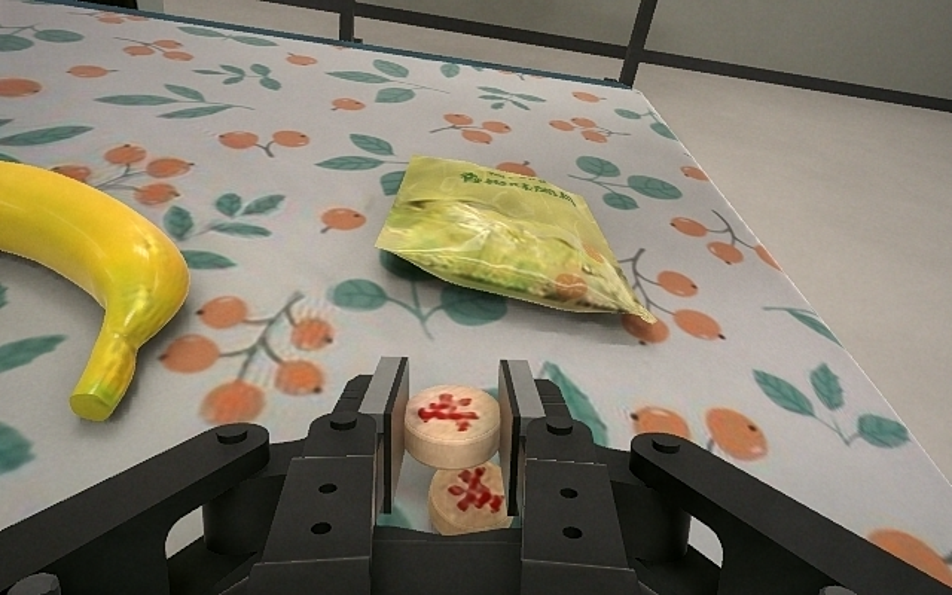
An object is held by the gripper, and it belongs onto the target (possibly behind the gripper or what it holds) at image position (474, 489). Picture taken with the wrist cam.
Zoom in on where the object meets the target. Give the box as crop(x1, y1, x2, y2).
crop(320, 325, 590, 595)
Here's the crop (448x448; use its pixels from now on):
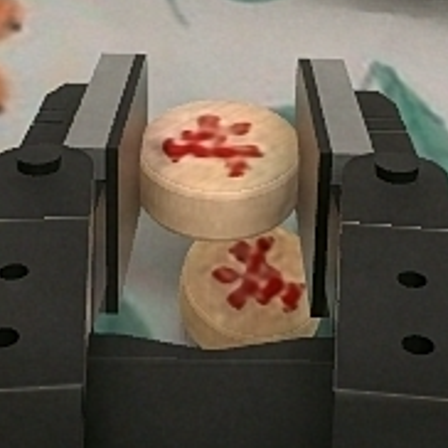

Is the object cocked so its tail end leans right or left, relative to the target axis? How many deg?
Left, 8 deg

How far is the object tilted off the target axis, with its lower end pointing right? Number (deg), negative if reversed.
8

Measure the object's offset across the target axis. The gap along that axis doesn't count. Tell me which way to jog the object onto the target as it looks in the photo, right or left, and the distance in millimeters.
Right, 8.5 millimeters

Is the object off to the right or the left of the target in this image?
The left

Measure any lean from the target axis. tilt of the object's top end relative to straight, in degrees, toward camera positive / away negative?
-10°

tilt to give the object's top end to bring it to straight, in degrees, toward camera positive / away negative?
+10°

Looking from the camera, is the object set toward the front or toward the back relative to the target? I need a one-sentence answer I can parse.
It is set toward the front.

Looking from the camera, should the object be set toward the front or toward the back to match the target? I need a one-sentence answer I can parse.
It should be set toward the back.

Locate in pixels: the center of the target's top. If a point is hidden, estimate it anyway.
[256, 273]

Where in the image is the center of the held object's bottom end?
[219, 192]

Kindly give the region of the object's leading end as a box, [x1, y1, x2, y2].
[137, 146, 299, 246]

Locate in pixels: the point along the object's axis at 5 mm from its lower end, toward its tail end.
[219, 165]

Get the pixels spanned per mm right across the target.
5.9

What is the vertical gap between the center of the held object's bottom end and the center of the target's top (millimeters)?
23.4 mm

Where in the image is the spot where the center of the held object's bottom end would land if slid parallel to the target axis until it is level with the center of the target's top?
[200, 289]

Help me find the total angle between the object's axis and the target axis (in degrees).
13 deg
